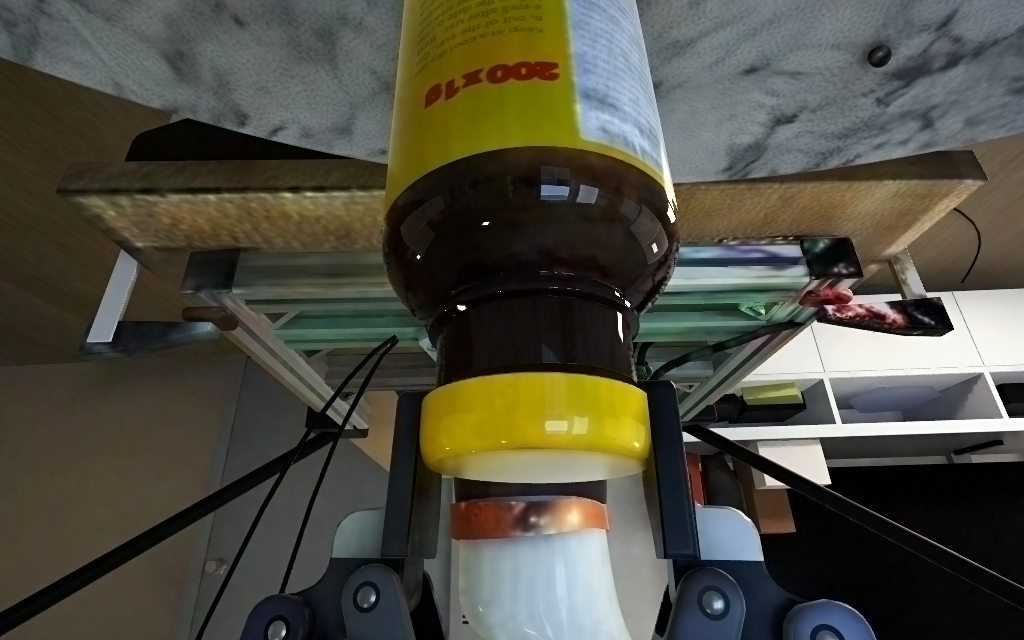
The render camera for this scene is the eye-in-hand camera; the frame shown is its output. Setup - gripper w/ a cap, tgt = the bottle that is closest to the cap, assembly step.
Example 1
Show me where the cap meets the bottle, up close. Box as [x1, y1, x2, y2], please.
[370, 250, 710, 590]
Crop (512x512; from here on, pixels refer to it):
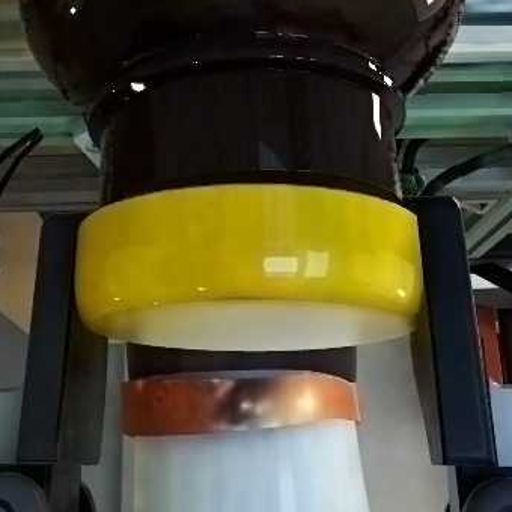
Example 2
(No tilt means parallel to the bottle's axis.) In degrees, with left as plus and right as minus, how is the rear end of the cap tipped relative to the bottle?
+2°
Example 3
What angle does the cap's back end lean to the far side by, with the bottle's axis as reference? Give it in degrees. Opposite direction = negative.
0
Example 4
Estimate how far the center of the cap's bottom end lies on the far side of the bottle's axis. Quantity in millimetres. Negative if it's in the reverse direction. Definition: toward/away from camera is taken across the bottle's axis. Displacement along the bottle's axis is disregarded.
+3.9
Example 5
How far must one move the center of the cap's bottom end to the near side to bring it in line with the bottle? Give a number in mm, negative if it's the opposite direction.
+3.9
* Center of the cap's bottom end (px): [249, 237]
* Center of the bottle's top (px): [249, 224]
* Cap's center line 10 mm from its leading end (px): [250, 298]
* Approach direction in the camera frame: [-0.02, -0.91, 0.42]
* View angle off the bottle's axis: 74°
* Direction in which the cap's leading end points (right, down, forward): [0.01, -0.91, 0.42]
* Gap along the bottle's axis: 1.2 mm
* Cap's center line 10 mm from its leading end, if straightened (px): [252, 298]
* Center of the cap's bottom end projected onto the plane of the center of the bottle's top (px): [249, 230]
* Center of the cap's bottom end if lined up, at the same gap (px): [250, 231]
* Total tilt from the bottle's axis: 2°
